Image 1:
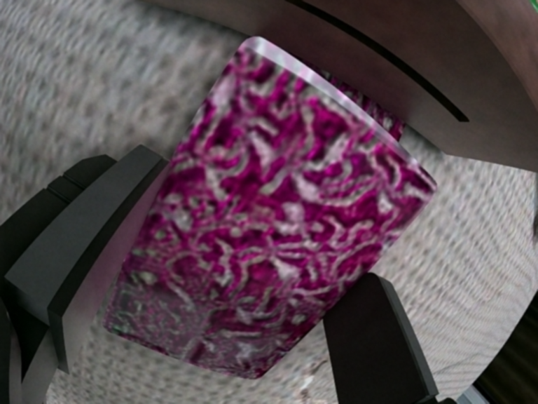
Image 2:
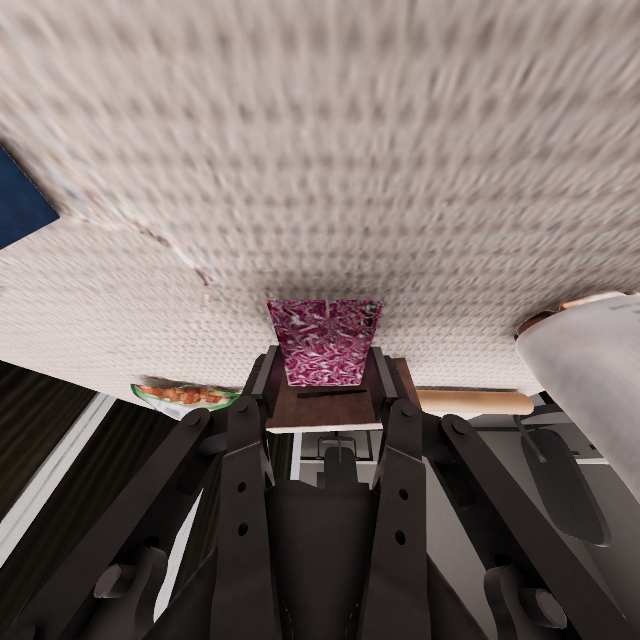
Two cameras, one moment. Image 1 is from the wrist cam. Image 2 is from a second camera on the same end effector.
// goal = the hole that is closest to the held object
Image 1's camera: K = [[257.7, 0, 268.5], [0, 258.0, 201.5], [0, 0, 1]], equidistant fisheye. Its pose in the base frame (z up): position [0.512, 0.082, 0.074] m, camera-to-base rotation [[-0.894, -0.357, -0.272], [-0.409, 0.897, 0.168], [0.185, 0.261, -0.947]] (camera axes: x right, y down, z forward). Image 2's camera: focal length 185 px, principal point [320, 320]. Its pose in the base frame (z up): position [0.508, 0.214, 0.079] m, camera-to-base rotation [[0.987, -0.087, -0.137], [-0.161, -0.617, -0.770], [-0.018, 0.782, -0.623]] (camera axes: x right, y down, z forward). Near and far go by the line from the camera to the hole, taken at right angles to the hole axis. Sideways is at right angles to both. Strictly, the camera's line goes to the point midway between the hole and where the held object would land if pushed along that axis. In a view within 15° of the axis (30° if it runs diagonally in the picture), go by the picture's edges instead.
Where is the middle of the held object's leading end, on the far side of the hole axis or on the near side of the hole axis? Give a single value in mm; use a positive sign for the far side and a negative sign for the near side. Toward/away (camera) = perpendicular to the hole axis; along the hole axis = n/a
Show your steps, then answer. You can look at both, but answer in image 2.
Image 2: leading end at [324, 385], hole at [331, 393]
Image 1: leading end at [368, 115], hole at [382, 50]
Let g be the gap along the axis, d the offset away from image 2's camera, and s the offset to the right in image 2
s ≈ -2.3 mm
In image 2 it looks 7.7 mm out along the axis: 0.31 g + 0.95 d + 0.02 s = 7.7
In image 1 it looks 13.7 mm out along the axis: 0.86 g + 0.52 d - 0.02 s = 13.7
Solving: g = 13.6 mm, d = 3.7 mm
So: 3.7
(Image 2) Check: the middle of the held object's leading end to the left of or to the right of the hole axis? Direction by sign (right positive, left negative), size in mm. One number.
-2.3
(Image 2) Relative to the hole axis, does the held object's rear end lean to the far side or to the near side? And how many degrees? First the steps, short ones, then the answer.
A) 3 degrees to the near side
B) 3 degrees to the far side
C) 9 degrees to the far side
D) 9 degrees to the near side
Leading end at [324, 385]
50 mm back along its center line: [324, 347]
If it were straight, that would be at [311, 356]
The difference has a component of 3.8 px to the far side
At about 1.44 px/mm, that's 3.8 / 1.44 = 2.6 mm
Its rear end leans asin(2.6 / 50) = 3° that way, so its leading end points to the near side
So: B
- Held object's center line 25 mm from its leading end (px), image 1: [300, 211]
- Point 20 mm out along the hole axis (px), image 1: [348, 134]
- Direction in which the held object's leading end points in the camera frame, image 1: [0.55, -0.80, -0.24]
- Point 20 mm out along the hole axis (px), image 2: [327, 385]
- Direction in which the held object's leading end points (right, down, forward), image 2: [0.02, 0.72, 0.70]
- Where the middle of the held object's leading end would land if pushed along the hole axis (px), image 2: [326, 391]
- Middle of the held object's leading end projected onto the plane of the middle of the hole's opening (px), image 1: [388, 62]
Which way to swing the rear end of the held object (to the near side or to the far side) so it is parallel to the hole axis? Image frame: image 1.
Near side
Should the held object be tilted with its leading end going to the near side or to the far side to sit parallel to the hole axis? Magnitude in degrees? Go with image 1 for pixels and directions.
Far side, 2 degrees
